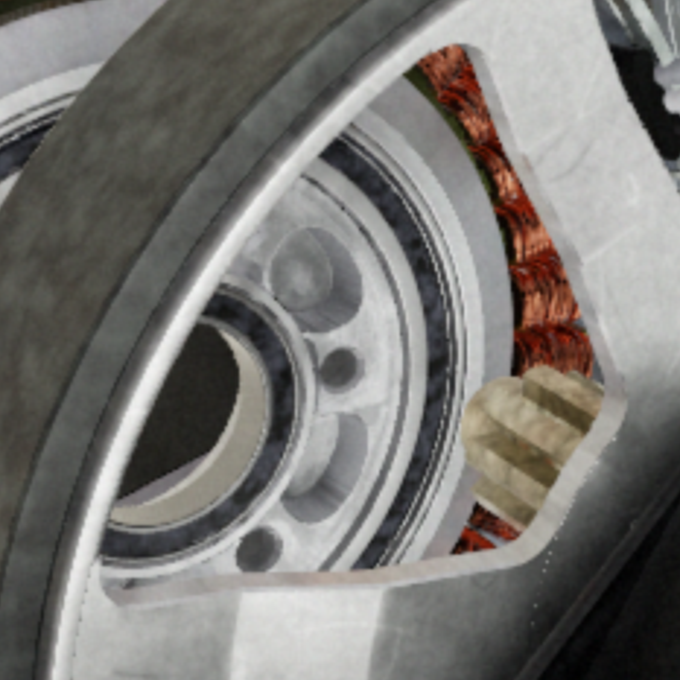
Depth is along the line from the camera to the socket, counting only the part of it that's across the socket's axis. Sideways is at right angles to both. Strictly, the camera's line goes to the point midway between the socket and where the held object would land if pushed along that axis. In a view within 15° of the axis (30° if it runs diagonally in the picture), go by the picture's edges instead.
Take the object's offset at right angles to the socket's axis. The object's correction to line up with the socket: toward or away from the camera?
Toward
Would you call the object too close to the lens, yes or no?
No
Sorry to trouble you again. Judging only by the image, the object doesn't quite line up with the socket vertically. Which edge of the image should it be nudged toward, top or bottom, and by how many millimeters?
Bottom, 12.2 mm
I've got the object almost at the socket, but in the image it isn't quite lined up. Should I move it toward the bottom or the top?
bottom
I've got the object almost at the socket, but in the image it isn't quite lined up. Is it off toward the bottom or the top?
top
